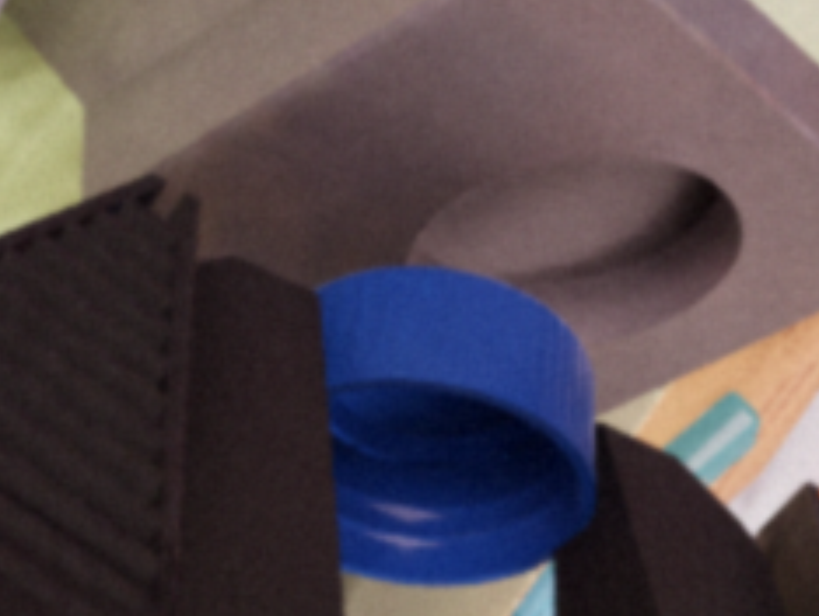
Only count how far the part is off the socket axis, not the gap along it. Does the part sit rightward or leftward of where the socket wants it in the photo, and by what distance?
Leftward, 15.4 mm
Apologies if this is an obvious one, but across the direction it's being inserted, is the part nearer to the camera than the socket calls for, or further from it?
nearer
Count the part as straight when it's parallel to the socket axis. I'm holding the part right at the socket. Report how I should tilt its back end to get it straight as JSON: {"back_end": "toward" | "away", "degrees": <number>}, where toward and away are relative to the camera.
{"back_end": "away", "degrees": 7.9}
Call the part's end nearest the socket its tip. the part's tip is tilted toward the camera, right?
no
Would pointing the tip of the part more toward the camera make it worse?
No
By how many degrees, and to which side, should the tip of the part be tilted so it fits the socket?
9.8° to the left
